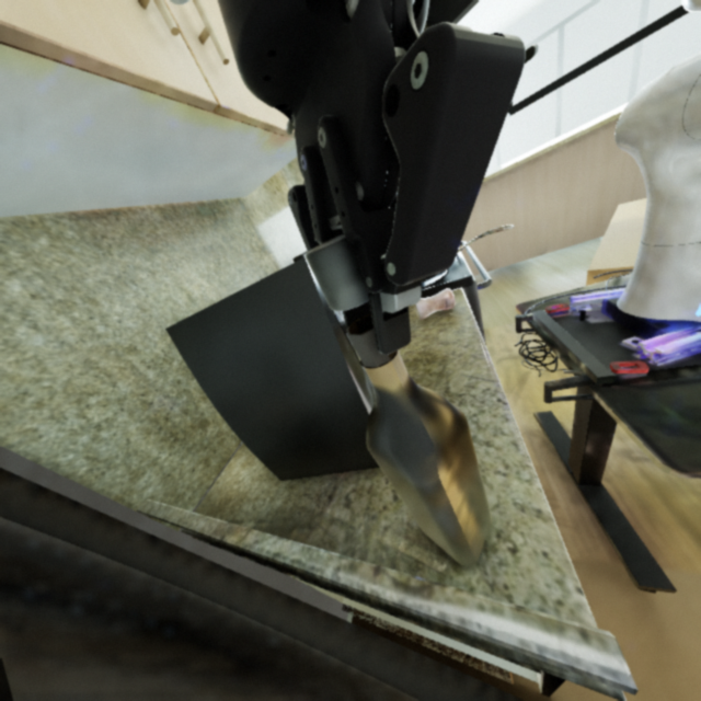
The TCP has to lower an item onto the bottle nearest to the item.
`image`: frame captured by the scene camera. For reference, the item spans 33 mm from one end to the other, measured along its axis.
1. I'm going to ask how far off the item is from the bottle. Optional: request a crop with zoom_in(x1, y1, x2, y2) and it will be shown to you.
zoom_in(300, 210, 460, 370)
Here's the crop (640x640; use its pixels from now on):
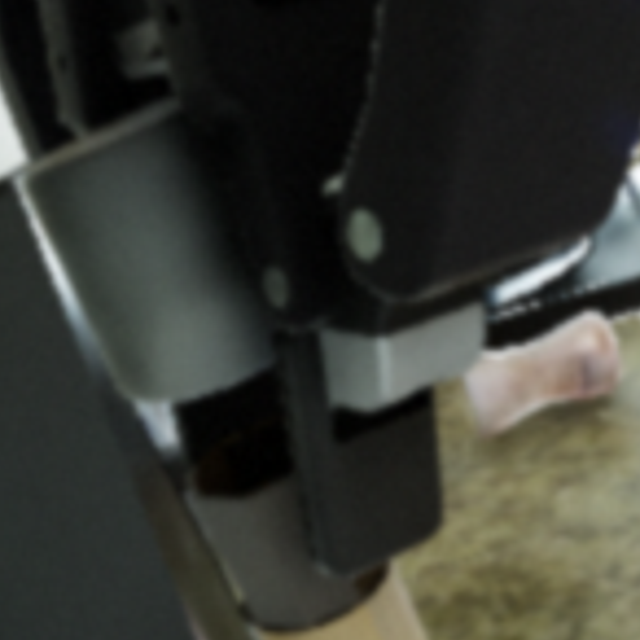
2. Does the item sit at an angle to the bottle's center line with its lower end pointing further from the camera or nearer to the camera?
further
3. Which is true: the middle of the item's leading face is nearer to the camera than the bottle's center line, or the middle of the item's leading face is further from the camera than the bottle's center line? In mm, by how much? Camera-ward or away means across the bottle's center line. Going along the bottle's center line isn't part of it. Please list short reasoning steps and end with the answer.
Lower end at [216, 354], bottle at [256, 456]
Gap along the axis ≈ 17.0 mm
Pushed straight on, it lands at [260, 450]
Its miss has a component of 3.3 px further from the camera
Scale that way ≈ 2.51 px/mm
Offset = 3.3 / 2.51 = 1.3 mm
=> further, 1.3 mm
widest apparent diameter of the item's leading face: 208 px
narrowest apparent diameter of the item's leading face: 69 px
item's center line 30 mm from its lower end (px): [134, 148]
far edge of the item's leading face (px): [203, 326]
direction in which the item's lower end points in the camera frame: [0.37, 0.78, 0.51]
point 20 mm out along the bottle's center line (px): [203, 341]
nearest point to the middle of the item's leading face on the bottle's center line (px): [211, 359]
